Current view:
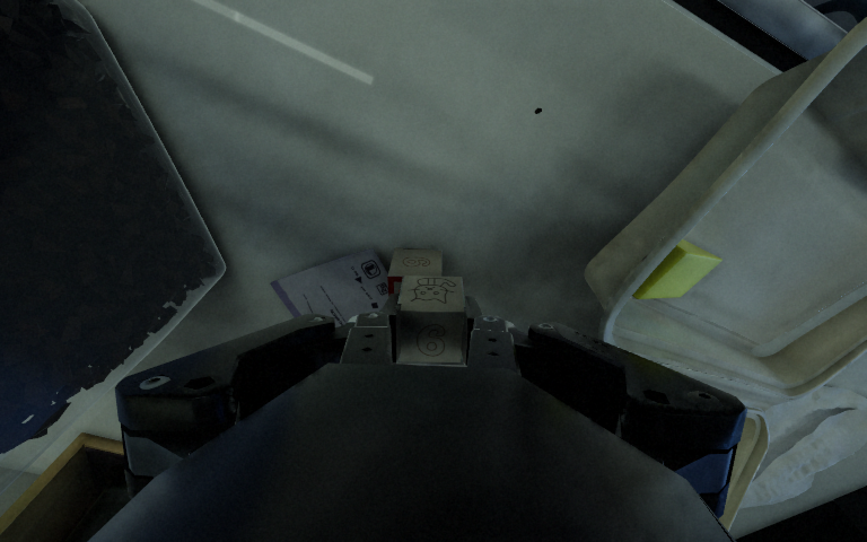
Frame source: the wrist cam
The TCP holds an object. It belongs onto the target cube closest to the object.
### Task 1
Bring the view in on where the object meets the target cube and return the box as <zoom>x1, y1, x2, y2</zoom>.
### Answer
<zoom>340, 210, 510, 380</zoom>
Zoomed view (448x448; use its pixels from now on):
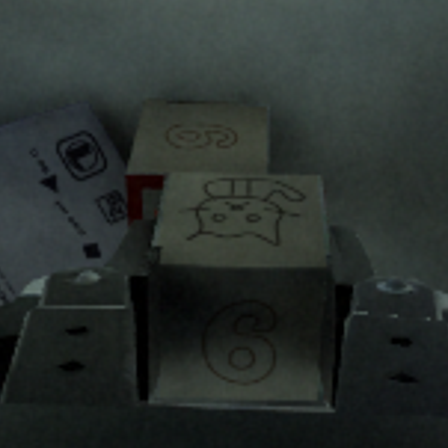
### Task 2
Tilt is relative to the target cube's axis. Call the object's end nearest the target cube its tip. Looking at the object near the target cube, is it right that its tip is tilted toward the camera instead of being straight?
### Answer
No
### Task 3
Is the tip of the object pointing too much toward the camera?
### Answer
No
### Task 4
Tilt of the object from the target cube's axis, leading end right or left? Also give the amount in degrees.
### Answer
0 degrees
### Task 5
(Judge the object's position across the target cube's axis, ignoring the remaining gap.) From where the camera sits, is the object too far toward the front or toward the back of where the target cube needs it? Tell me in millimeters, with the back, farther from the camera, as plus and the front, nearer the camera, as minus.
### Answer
-7 mm
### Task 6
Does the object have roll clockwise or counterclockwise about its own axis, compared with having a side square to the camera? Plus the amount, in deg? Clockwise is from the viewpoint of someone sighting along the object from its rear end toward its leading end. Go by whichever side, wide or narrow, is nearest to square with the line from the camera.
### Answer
1 degree counterclockwise
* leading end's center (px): [243, 237]
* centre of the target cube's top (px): [196, 235]
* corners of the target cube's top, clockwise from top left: [124, 174], [268, 179], [263, 291], [130, 286]
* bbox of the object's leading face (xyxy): [165, 171, 322, 297]
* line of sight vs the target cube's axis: 38 degrees
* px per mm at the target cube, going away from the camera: 3.7
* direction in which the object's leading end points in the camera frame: [0.02, -0.49, 0.87]
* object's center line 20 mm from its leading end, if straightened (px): [240, 305]
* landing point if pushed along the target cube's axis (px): [244, 210]
